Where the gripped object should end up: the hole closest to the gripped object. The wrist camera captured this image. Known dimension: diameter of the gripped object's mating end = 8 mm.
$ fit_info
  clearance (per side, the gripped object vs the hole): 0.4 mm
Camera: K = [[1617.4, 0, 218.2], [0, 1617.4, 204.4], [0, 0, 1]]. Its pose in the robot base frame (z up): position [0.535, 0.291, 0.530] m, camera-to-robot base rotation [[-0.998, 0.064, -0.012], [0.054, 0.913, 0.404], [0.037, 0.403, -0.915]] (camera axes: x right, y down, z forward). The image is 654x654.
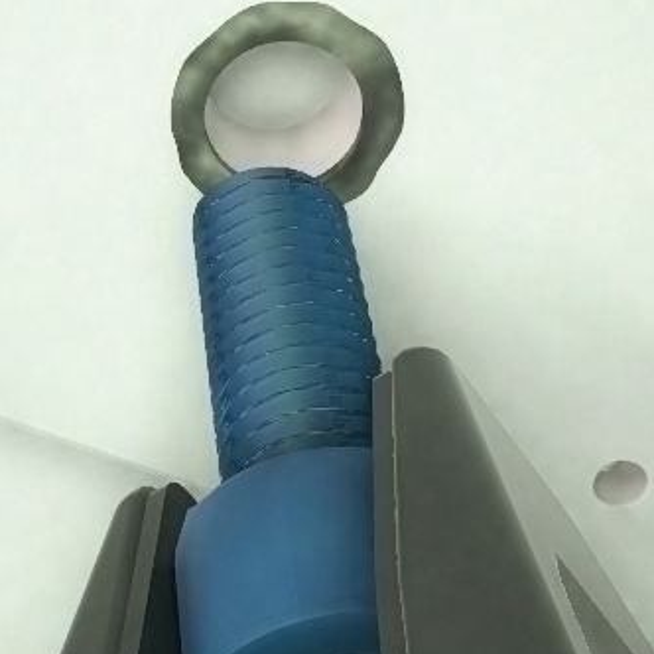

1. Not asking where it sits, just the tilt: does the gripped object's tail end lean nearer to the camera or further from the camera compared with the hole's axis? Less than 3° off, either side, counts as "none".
further
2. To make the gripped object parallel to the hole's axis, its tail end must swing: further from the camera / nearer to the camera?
nearer
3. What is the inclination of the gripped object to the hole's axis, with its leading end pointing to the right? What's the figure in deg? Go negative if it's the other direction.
0
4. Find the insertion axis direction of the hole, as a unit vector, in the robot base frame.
[0.00, 0.00, -1.00]
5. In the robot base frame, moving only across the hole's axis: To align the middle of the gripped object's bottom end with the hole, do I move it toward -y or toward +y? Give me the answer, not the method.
-y
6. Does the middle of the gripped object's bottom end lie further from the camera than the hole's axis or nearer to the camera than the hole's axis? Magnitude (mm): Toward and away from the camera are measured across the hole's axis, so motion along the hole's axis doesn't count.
2.7 mm further
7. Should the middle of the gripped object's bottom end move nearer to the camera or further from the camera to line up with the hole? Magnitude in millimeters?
2.7 mm nearer
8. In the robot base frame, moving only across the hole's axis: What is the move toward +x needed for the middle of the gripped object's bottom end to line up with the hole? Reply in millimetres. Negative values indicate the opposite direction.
-1.5
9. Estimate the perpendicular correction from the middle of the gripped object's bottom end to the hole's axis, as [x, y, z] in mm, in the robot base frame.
[-1.5, -2.9, 0.0]
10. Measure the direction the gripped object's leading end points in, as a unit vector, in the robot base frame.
[0.04, -0.30, -0.95]
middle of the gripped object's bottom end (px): (269,223)
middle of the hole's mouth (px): (284,118)
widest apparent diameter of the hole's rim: 161 px
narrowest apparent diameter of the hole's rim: 148 px
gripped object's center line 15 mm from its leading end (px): (306,445)
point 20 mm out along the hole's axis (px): (317,278)
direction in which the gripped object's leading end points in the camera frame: [-0.09, -0.65, 0.75]
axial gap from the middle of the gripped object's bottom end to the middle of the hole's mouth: 7.6 mm
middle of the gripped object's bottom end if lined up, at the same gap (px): (295,170)
